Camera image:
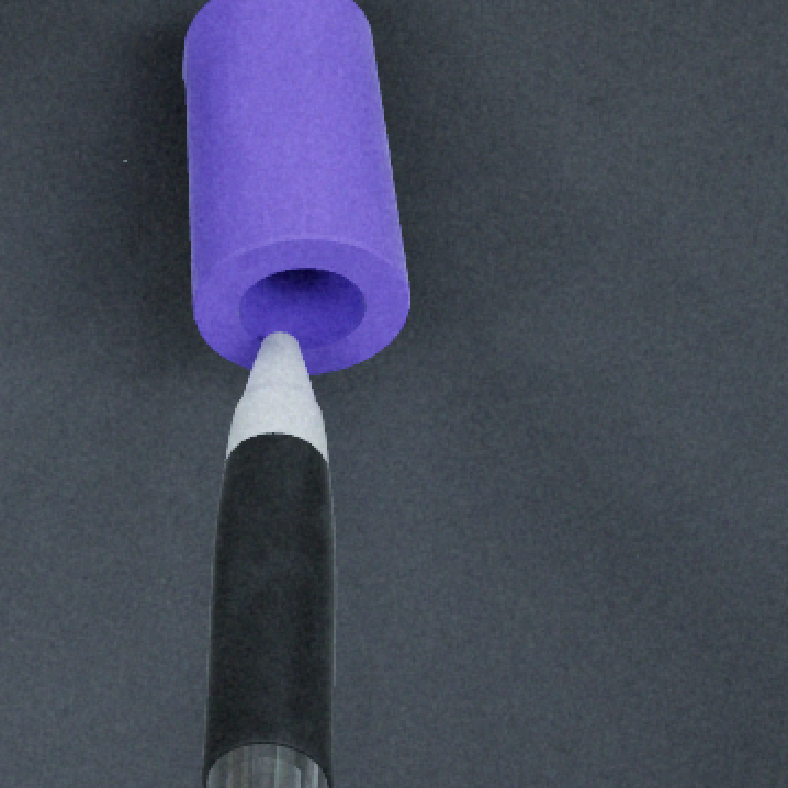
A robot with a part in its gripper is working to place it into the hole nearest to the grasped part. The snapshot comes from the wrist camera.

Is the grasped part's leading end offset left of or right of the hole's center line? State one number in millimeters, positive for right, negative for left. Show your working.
Leading end at (280, 344), hole at (302, 309)
Gap along the axis ≈ 1.3 mm
Pushed straight in, it lands at (279, 334)
Its miss has a component of 24.3 px left
Scale that way ≈ 9.16 px/mm
Offset = 24.3 / 9.16 = 2.7 mm
Answer: -2.7

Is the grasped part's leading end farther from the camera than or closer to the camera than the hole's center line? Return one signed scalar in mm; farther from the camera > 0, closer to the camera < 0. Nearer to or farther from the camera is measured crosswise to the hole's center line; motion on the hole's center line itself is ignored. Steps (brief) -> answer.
Leading end at (280, 344), hole at (302, 309)
Gap along the axis ≈ 1.3 mm
Pushed straight in, it lands at (279, 334)
Its miss has a component of 22.9 px farther from the camera
Scale that way ≈ 5.77 px/mm
Offset = 22.9 / 5.77 = 4.0 mm
Answer: +4.0

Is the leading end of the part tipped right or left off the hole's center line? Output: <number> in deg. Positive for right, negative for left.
+4

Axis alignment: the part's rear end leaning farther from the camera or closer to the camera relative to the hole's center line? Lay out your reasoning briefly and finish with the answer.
If it were straight, the part would be seen about 53° from end-on
It's seen about 41° from end-on
Its rear end leans 53 - 41 = 12° closer to the camera, so its leading end points farther from the camera
Answer: closer
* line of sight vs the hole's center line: 53°
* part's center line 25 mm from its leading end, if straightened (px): (297, 558)
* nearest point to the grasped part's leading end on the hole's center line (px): (302, 320)
